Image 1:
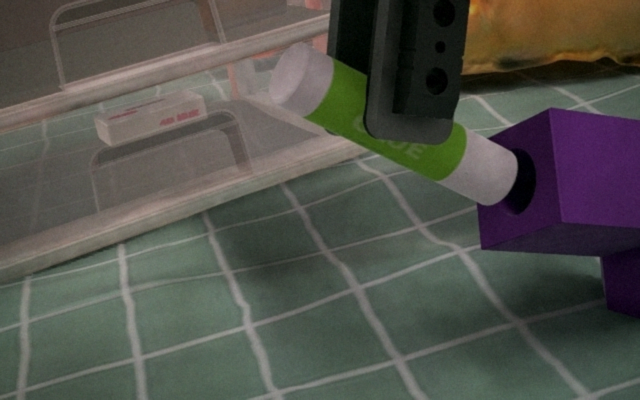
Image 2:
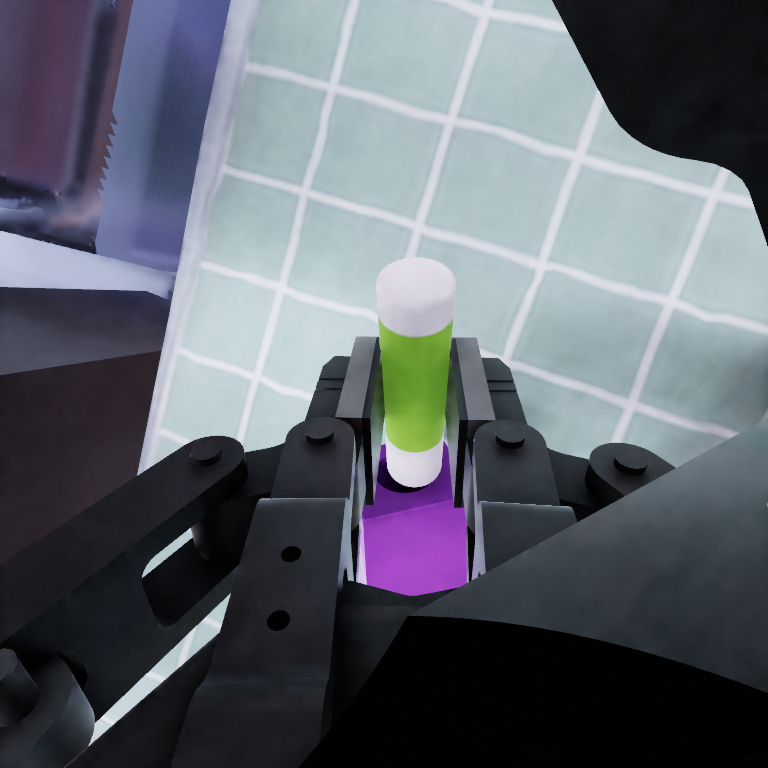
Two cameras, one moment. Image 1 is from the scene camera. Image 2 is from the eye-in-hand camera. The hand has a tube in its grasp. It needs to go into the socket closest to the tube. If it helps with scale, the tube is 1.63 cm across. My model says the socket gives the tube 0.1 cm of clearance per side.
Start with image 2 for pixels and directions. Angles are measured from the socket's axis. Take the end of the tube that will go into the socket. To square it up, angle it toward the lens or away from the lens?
Toward the lens
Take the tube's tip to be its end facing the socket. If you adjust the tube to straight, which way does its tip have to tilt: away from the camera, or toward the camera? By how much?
Toward the camera, 17 degrees
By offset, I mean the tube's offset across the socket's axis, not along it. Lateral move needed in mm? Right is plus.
-3.0 mm
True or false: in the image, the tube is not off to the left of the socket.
True
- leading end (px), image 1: (497, 178)
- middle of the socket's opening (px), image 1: (514, 181)
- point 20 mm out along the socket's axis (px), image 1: (453, 175)
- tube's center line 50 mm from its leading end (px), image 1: (351, 104)
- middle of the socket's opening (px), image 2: (404, 471)
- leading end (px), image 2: (414, 464)
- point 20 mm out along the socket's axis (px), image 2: (404, 418)
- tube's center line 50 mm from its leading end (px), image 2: (415, 347)
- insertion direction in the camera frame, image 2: [0.02, 0.85, 0.53]
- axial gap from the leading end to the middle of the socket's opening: 3.3 mm
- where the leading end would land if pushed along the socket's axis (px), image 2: (414, 472)
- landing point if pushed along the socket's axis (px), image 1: (507, 179)
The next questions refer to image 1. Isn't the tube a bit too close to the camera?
No
